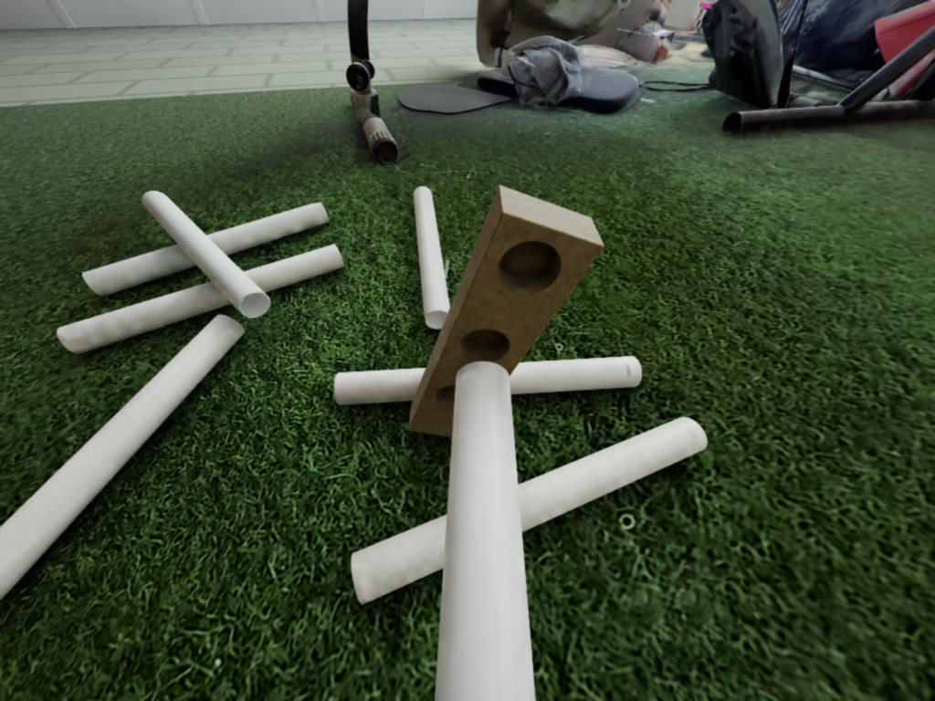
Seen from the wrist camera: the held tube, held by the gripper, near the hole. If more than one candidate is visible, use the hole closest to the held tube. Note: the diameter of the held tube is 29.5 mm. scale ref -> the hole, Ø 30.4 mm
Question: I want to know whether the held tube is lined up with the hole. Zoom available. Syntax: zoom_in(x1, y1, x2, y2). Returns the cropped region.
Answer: zoom_in(300, 260, 640, 600)
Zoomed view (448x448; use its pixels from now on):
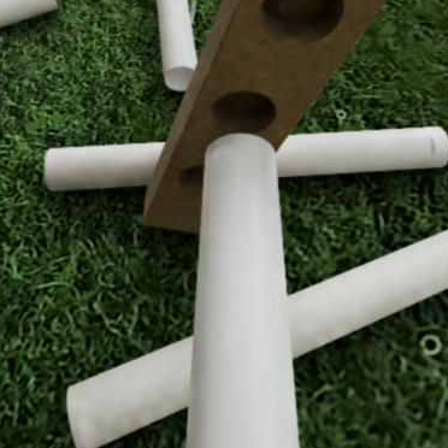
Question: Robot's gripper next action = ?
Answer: Tilt the held tube's back end 4.9 degrees to the far side, pivoting on its leading end. Shift the held tube 1.9 mm right. Then guide it straight in.
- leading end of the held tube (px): (240, 156)
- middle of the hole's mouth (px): (243, 114)
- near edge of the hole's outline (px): (242, 90)
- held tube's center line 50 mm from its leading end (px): (241, 268)
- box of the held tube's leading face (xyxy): [205, 132, 275, 178]
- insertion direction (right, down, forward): [0.00, -0.76, 0.65]
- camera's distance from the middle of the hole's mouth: 20.4 cm
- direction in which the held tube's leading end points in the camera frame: [0.03, -0.70, 0.71]
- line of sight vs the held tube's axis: 49.3 degrees
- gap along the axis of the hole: 23.8 mm
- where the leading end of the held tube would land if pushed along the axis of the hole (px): (238, 114)
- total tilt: 5.0 degrees
